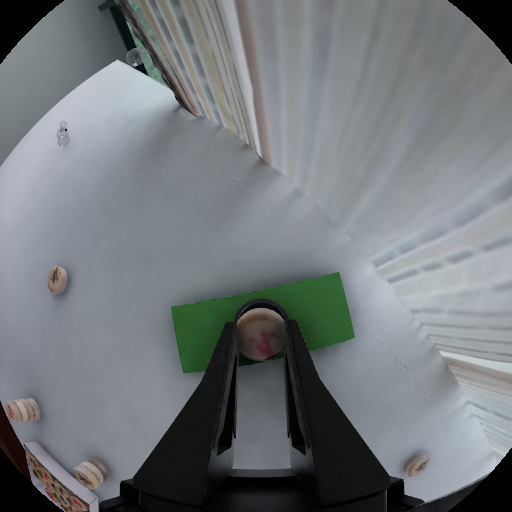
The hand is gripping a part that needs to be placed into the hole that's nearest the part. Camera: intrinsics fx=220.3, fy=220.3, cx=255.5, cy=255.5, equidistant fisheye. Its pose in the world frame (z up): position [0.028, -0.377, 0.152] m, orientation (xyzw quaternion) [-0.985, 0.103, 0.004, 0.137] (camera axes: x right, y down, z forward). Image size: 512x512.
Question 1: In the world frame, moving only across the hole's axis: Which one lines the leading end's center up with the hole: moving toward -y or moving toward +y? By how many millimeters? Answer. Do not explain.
2 mm +y
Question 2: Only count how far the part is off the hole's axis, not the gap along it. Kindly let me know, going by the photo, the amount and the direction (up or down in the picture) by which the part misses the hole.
Down, 2 mm
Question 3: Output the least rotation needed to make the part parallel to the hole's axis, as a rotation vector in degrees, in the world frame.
[-17, 3, 0]
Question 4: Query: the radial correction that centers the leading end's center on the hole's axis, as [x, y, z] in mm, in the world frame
[0.4, 1.8, 0.0]
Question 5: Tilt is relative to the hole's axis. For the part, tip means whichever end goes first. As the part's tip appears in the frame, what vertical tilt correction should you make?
Tip tilted down
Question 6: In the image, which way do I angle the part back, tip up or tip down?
Tip down
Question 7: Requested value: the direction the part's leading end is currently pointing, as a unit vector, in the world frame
[0.05, 0.29, -0.95]
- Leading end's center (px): (261, 331)
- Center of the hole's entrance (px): (261, 326)
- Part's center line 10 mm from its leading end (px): (261, 338)
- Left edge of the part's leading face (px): (235, 331)
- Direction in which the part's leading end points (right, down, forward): [0.03, -0.03, 1.00]
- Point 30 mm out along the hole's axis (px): (260, 329)
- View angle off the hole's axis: 3 degrees
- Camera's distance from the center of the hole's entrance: 12.7 cm
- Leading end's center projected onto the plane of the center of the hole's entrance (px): (261, 329)
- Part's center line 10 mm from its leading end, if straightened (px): (260, 332)
